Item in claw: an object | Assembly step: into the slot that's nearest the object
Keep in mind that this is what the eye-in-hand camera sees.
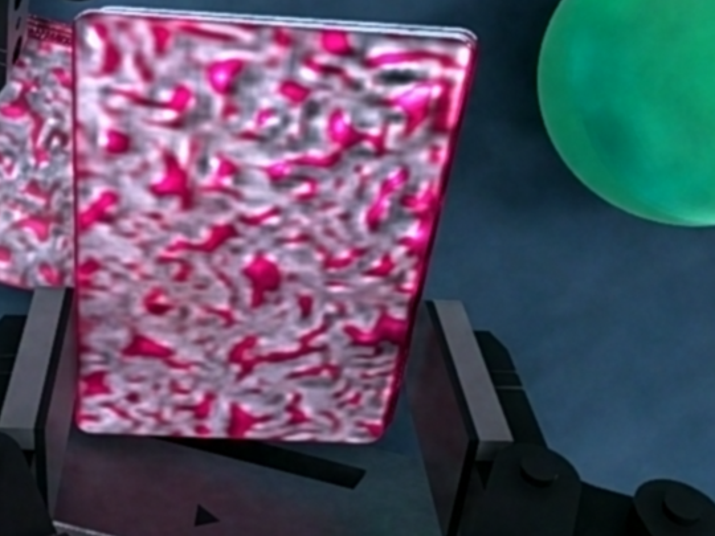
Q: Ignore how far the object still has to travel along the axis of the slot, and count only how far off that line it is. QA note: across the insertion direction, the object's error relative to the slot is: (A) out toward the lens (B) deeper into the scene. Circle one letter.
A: A
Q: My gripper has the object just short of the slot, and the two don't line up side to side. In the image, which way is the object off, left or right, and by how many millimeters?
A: Right, 3.3 mm
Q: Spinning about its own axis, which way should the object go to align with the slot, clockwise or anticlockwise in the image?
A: It should go clockwise.
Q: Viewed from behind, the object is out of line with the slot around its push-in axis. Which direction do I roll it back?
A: Clockwise
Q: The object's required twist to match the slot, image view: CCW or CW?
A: CW
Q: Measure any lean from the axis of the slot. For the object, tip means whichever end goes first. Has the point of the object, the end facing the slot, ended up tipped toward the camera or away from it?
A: Away from it
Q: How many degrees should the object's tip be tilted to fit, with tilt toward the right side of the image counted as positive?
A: -9°
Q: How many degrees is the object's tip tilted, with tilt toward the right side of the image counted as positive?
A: 9°
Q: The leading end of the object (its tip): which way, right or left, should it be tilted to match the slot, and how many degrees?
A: Left, 9°
